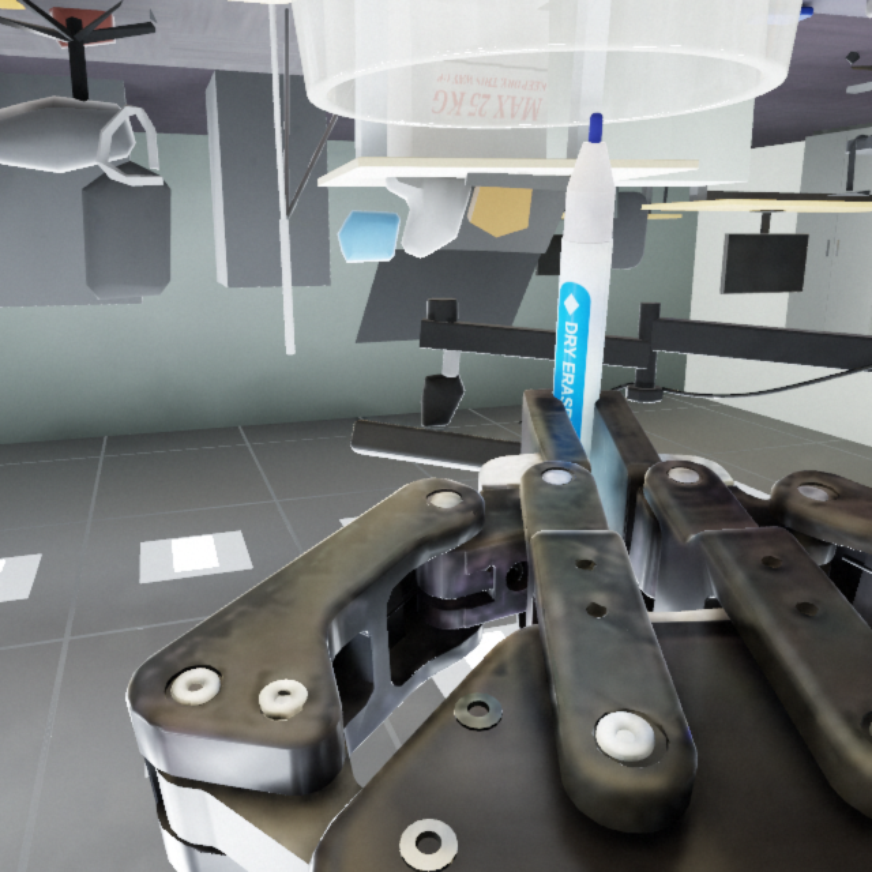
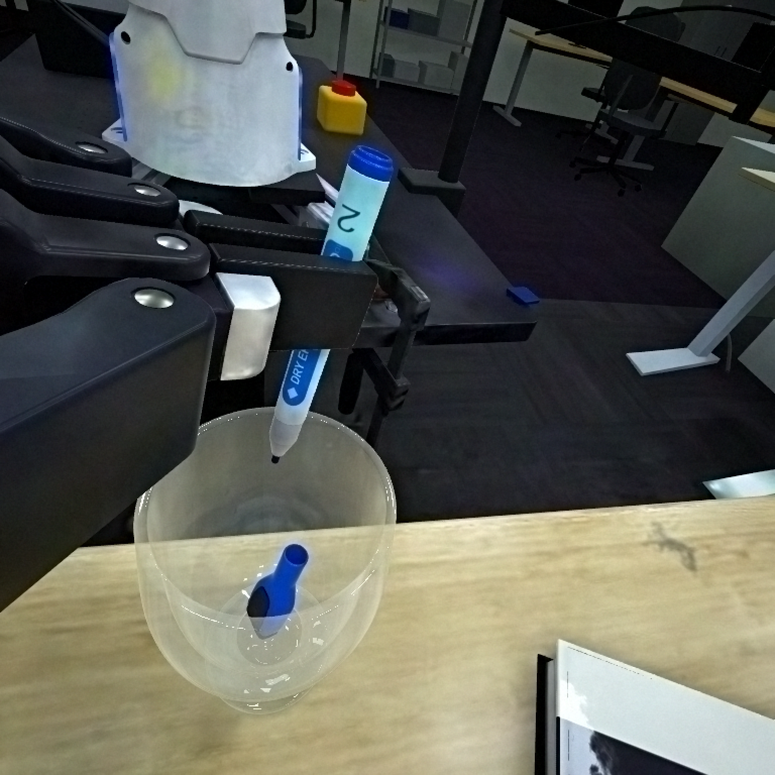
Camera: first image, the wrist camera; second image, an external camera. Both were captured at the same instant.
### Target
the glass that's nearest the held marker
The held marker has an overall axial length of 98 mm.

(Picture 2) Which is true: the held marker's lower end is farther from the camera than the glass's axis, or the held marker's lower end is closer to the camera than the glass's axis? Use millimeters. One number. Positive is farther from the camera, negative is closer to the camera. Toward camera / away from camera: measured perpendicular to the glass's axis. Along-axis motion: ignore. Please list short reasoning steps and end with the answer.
Picture 2: leading end at (274, 462), glass at (274, 495)
Picture 1: leading end at (596, 112), glass at (538, 99)
Let g be the gap along the axis, d the offset away from picture 2's camera, and s the offset to the right in picture 2
s ≈ -0.4 mm
In picture 2 it looks 10.8 mm out along the axis: 0.55 g + 0.84 d = 10.8
In picture 1 it looks 2.5 mm out along the axis: 0.99 g + 0.07 d + 0.13 s = 2.5
Solving: g = 1.7 mm, d = 11.7 mm
Answer: 11.7
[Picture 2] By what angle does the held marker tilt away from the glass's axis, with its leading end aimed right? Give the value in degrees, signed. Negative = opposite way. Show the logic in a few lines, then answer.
Leading end at (274, 462)
50 mm back along its center line: (314, 338)
If it were straight, that would be at (278, 342)
The difference has a component of 36.7 px right
At about 3.91 px/mm, that's 36.7 / 3.91 = 9.4 mm
Its tail end leans asin(9.4 / 50) = 11° that way, so its leading end points left
Answer: -11
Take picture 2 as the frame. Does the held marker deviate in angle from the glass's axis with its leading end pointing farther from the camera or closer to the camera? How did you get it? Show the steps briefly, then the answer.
If it were straight, the held marker would be seen about 37° from end-on
It's seen about 42° from end-on
Its tail end leans 42 - 37 = 5° farther from the camera, so its leading end points closer to the camera
Answer: closer
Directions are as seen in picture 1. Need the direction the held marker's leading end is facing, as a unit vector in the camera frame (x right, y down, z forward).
[-0.01, -0.90, -0.44]
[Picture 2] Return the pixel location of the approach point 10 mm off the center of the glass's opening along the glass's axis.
(275, 477)
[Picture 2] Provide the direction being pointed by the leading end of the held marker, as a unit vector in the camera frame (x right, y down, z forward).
[-0.36, 0.75, 0.56]
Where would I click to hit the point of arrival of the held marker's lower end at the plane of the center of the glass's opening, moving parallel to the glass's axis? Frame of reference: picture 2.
(274, 465)
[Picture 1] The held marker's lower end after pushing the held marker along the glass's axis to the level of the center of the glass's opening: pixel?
(597, 101)
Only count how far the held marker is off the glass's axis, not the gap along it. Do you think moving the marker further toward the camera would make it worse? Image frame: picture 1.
No
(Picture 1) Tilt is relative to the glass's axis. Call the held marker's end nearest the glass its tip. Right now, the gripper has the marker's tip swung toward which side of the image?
Right
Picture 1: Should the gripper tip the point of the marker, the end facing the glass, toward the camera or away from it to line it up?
Away from it
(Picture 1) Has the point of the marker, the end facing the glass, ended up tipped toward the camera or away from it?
Toward the camera
